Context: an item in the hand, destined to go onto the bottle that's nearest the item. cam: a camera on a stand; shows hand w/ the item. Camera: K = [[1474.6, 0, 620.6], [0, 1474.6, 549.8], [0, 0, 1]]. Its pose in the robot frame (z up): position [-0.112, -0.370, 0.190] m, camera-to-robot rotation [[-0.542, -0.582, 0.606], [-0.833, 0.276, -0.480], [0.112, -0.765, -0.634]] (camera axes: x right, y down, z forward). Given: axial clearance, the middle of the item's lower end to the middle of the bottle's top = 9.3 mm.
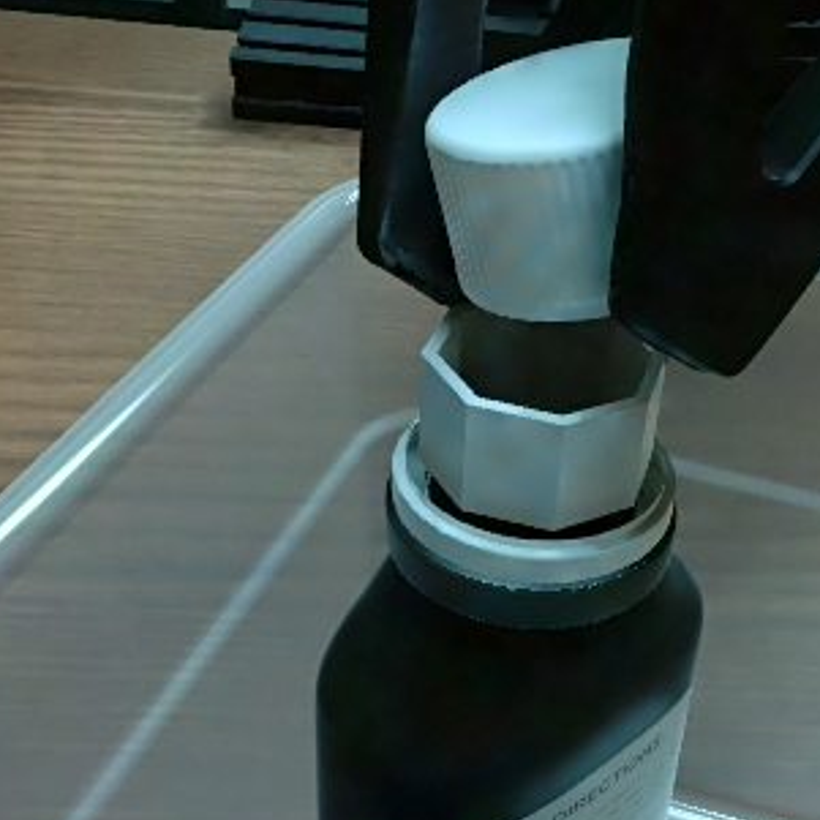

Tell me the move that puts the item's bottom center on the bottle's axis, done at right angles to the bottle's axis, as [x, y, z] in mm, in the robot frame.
[-1.4, 7.0, 0.0]
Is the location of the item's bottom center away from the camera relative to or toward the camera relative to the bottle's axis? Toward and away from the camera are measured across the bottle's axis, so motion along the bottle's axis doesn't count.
Away
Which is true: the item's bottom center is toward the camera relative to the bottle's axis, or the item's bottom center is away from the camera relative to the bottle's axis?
Away
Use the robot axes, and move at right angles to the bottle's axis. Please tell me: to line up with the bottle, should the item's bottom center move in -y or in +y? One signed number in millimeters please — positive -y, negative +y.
-7
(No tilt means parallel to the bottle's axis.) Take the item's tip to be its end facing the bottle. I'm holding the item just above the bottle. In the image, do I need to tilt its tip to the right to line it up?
No
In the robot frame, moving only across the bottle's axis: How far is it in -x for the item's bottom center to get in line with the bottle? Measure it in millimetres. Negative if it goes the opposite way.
1
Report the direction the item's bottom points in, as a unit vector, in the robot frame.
[-0.22, -0.21, -0.95]
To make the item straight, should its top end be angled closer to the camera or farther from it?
It should be angled closer to the camera.
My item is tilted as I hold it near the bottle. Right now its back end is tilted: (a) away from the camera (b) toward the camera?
a
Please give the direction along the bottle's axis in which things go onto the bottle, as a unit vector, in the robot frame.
[0.00, 0.00, -1.00]
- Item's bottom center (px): (608, 248)
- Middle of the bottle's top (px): (546, 352)
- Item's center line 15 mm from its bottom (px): (577, 98)
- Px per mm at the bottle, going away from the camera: 5.5
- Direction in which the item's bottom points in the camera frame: [0.18, 0.80, 0.57]
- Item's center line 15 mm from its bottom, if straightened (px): (626, 100)
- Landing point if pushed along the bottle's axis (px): (598, 331)
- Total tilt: 17°
